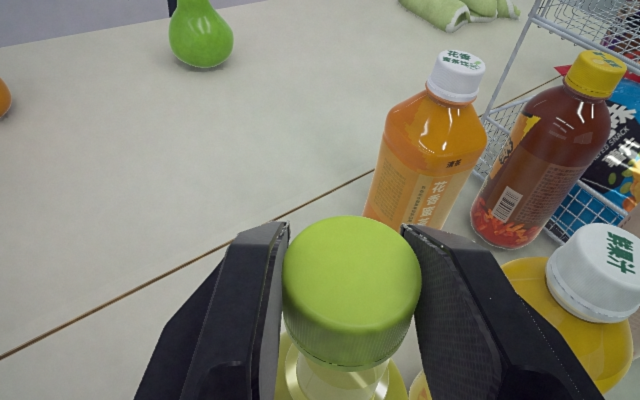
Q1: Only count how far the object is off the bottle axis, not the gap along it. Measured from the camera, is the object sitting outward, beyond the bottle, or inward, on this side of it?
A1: Inward

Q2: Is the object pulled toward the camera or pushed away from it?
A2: pulled

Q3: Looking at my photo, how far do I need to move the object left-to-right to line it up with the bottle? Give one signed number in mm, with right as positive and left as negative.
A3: +3 mm

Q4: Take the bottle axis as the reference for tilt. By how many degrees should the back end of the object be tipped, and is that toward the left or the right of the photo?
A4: 4°, toward the right.

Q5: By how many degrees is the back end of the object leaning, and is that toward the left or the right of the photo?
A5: 4°, toward the left.

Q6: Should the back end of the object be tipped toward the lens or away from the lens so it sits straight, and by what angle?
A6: Away from the lens, 3°

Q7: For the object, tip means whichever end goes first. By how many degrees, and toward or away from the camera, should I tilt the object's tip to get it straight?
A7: 3 degrees, toward the camera.
